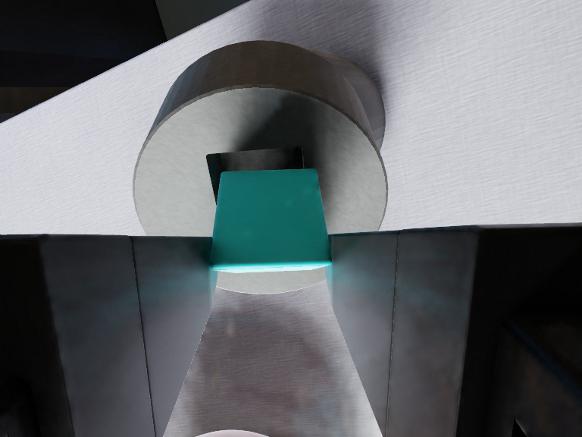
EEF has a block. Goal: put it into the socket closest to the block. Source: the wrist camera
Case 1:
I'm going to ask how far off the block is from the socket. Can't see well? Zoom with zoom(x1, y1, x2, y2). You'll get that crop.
zoom(140, 130, 420, 410)
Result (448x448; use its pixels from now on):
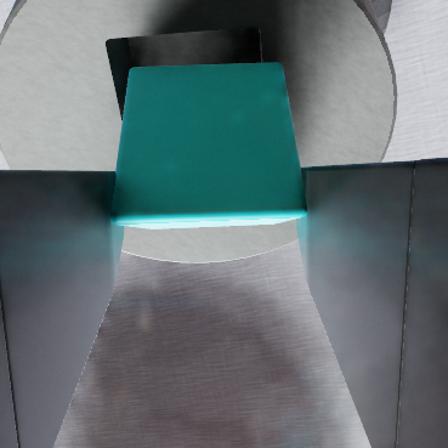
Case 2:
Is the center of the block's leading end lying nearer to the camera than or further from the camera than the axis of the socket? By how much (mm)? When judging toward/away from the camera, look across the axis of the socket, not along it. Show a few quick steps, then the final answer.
Leading end at [209, 148], socket at [195, 124]
Gap along the axis ≈ 3.2 mm
Pushed straight in, it lands at [209, 139]
Its miss has a component of 14.6 px further from the camera
Scale that way ≈ 3.94 px/mm
Offset = 14.6 / 3.94 = 3.7 mm
=> Further, 3.7 mm
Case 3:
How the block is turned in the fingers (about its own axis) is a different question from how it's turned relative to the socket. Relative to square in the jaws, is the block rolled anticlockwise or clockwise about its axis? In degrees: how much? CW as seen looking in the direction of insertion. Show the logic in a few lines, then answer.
Across its leading end, its midline runs from [139, 151] to [280, 146]
Square in the fingers, that would run from [139, 150] to [280, 146]
So it's rolled about 1° anticlockwise
=> Anticlockwise, 1 degree
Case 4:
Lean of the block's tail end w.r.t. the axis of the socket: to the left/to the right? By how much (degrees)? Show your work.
Leading end at [209, 148]
30 mm back along its center line: [212, 258]
If it were straight, that would be at [209, 257]
The difference has a component of 3.5 px to the right
At about 5.89 px/mm, that's 3.5 / 5.89 = 0.6 mm
Its tail end leans asin(0.6 / 30) = 1° that way, so its leading end points to the left
=> Right, 1 degree
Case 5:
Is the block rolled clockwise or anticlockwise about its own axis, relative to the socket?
Clockwise
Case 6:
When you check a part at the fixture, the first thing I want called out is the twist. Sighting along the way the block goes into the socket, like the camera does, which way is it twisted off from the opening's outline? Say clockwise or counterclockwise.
clockwise
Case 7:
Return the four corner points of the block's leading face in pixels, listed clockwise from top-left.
[128, 64], [282, 59], [277, 218], [147, 224]
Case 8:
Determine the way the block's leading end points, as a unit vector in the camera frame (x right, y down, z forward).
[-0.05, -0.62, 0.79]
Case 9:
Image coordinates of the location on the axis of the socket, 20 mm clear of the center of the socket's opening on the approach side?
[192, 189]
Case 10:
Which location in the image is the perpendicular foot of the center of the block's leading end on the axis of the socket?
[194, 133]
